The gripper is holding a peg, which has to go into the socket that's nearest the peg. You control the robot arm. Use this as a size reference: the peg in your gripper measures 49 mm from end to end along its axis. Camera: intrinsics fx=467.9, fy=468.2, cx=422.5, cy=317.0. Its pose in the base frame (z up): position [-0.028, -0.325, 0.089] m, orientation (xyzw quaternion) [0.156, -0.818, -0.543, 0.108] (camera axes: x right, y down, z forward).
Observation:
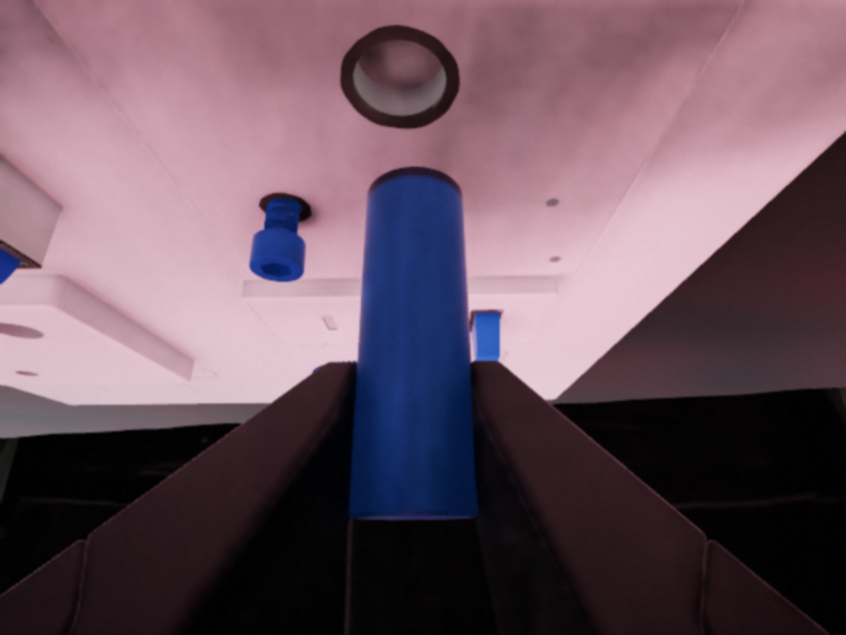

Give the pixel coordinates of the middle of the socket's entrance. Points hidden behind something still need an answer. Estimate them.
(399, 83)

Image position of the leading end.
(414, 198)

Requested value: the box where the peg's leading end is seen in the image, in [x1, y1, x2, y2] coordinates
[366, 164, 462, 226]

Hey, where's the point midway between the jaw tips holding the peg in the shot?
(424, 379)

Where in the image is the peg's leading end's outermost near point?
(415, 163)

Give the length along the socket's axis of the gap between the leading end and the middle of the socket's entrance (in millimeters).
24.5

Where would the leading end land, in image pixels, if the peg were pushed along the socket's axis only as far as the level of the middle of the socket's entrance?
(414, 91)

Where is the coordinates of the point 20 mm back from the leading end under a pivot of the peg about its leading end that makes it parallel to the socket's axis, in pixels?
(414, 307)

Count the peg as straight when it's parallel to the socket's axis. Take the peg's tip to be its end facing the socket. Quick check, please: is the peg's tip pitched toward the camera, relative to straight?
No

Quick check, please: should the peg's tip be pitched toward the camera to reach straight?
Yes

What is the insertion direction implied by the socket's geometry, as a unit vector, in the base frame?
[0.00, 0.00, -1.00]

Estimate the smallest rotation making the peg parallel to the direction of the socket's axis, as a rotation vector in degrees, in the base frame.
[-2, -1, 0]

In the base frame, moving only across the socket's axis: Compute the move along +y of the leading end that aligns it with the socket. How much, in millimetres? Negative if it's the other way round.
-0.7

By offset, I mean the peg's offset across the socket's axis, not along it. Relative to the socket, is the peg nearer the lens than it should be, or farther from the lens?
Farther

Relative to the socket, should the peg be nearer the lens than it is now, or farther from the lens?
Nearer
